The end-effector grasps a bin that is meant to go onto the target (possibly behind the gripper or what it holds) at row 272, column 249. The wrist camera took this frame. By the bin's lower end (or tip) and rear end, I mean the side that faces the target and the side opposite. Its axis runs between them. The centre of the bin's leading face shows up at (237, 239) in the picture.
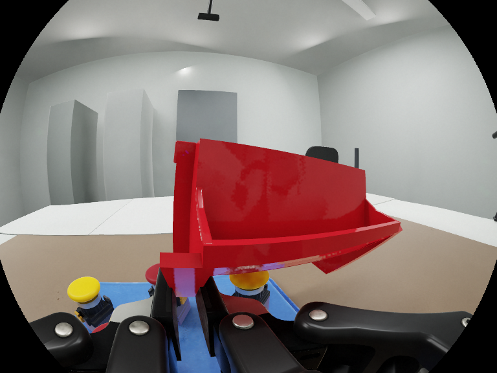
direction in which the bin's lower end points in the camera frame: [-0.13, 0.98, 0.13]
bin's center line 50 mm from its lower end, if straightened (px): (236, 184)
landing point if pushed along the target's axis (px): (238, 272)
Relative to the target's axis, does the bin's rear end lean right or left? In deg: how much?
right, 8°
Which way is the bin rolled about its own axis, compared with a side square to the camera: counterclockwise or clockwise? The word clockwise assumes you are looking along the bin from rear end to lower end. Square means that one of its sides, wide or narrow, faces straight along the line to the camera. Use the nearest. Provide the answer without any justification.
counterclockwise
